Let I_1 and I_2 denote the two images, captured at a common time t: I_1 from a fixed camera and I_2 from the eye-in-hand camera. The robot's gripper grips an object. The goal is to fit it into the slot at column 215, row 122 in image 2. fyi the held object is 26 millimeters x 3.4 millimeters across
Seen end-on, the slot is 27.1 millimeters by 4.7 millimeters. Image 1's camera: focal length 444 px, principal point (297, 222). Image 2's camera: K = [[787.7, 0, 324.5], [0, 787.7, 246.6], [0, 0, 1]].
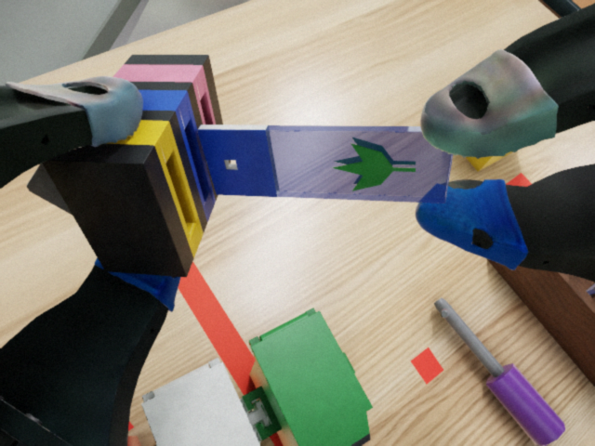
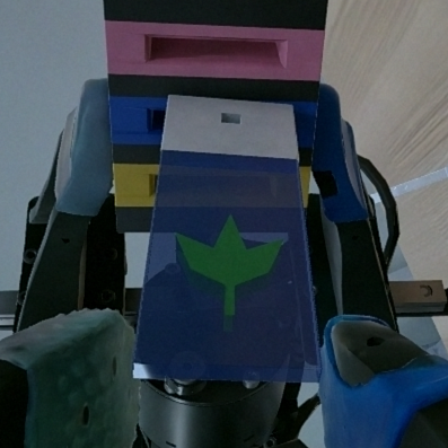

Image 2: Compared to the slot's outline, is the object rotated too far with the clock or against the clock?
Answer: with
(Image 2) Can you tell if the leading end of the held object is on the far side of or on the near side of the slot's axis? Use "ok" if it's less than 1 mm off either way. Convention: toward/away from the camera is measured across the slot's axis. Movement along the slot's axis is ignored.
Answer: Near side
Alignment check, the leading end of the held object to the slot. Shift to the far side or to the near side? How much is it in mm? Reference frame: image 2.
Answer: 4 mm to the far side
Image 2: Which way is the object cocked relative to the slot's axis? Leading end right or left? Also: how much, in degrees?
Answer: 3 degrees right
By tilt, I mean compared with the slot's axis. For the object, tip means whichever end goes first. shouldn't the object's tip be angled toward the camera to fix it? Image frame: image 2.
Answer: no
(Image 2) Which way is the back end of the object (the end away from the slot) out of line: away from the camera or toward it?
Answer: Away from the camera
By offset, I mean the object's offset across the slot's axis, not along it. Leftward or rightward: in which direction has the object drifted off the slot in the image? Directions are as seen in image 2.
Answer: Rightward
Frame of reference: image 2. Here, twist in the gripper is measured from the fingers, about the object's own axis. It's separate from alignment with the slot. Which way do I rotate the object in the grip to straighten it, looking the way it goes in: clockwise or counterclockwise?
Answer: counterclockwise
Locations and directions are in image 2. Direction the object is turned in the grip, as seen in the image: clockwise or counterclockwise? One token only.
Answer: clockwise
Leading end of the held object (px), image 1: (208, 161)
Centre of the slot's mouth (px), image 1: (198, 162)
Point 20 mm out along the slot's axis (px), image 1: (259, 164)
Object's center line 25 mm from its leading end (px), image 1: (282, 163)
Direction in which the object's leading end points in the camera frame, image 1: [-0.98, -0.05, 0.21]
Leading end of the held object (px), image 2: (230, 106)
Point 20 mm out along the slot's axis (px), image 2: (218, 168)
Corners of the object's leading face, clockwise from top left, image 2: (168, 93), (292, 103), (291, 117), (168, 108)
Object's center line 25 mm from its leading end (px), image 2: (230, 170)
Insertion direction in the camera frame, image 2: [-0.14, -0.58, 0.80]
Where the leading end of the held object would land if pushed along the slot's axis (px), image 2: (230, 103)
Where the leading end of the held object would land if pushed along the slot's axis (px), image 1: (204, 161)
